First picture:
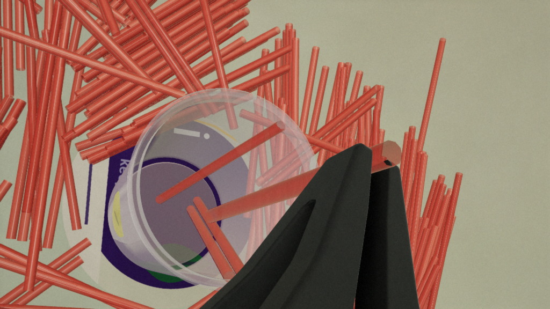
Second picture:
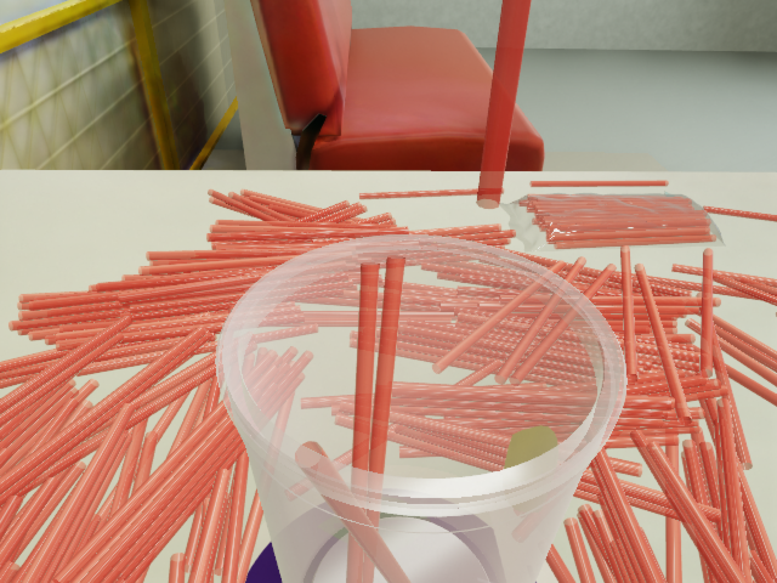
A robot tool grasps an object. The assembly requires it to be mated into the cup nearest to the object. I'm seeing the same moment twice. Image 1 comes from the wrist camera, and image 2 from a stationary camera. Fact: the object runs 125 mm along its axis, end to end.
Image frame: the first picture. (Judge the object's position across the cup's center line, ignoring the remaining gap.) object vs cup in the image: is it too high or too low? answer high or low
low

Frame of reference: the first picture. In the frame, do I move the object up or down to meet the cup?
up

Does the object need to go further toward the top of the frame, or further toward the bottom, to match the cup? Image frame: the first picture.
Further toward the top

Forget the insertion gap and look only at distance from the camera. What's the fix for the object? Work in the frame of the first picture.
Move it away from the camera.

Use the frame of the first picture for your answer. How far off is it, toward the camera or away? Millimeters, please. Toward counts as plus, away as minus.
+22.7 mm
